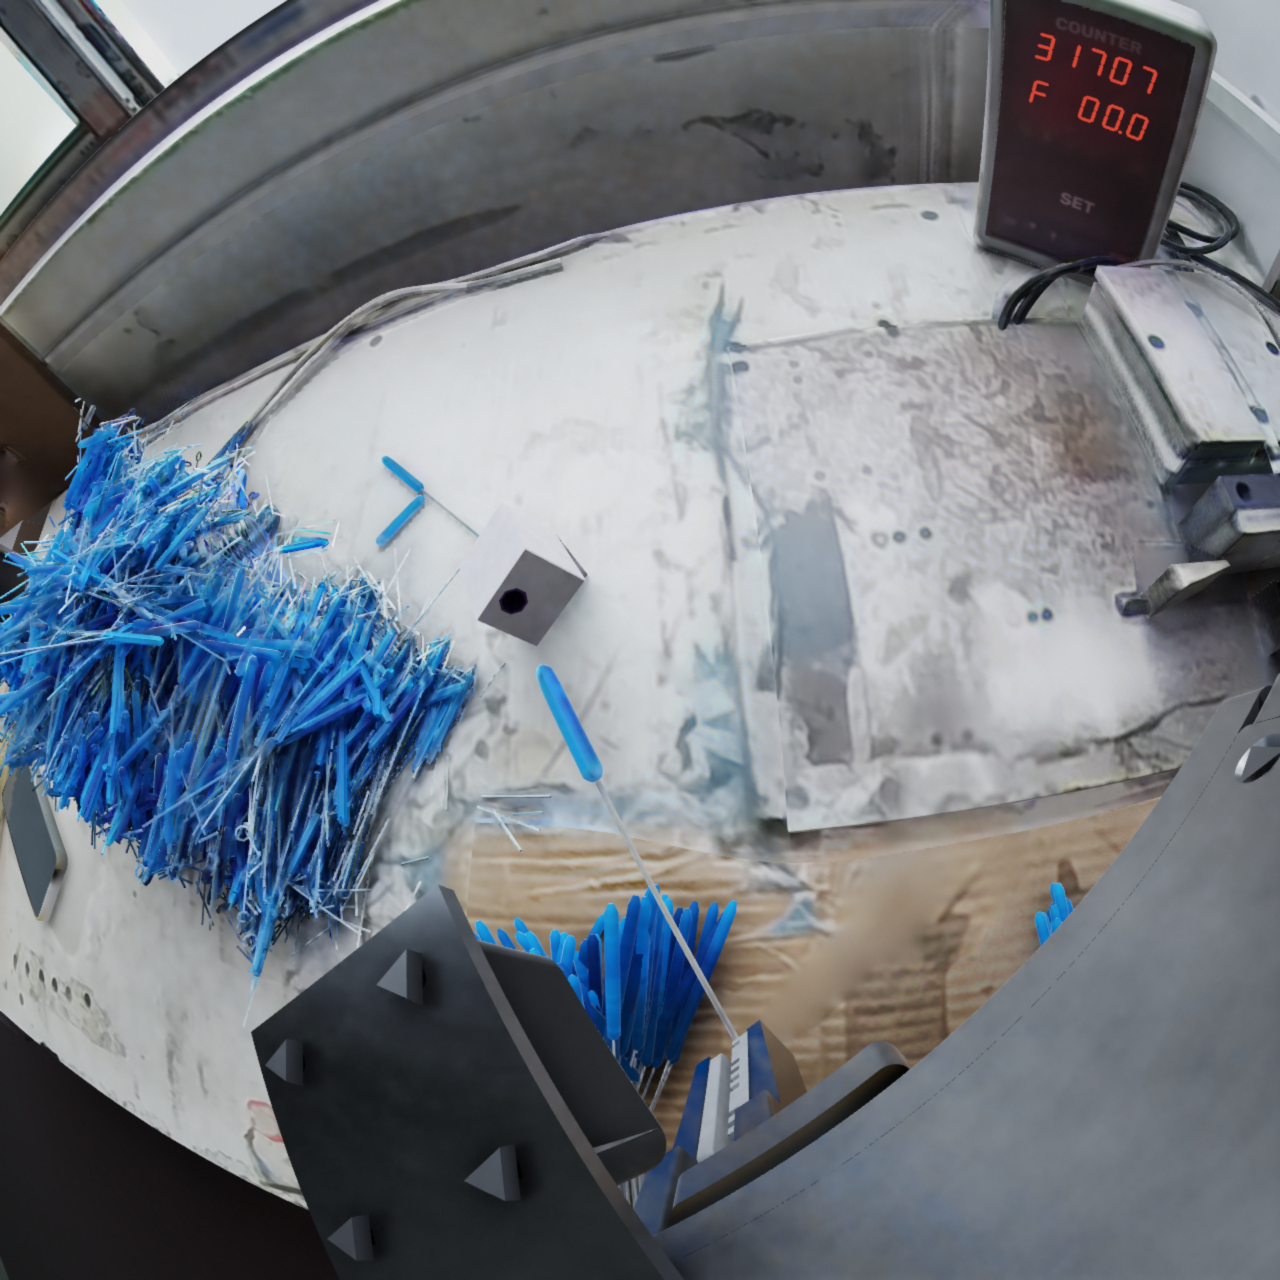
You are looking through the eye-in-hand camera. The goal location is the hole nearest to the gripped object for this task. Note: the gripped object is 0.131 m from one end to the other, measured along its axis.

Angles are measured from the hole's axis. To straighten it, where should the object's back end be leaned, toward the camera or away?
It should be leaned toward the camera.

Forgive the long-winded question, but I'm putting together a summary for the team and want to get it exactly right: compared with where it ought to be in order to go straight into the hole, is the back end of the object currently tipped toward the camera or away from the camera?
Away
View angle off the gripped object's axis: 48 degrees
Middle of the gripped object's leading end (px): (541, 667)
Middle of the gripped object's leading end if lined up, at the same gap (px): (535, 650)
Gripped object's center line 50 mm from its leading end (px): (604, 796)
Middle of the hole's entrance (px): (513, 601)
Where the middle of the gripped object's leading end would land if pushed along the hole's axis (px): (519, 617)
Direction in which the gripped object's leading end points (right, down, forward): [-0.42, -0.65, 0.63]
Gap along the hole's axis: 29.5 mm

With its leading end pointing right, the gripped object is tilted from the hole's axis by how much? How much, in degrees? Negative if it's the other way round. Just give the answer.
-1

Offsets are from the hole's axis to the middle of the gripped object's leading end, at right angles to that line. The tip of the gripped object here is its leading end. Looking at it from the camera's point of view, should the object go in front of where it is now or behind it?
front

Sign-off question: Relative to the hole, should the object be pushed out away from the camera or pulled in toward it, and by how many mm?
In toward the camera, 7.2 mm
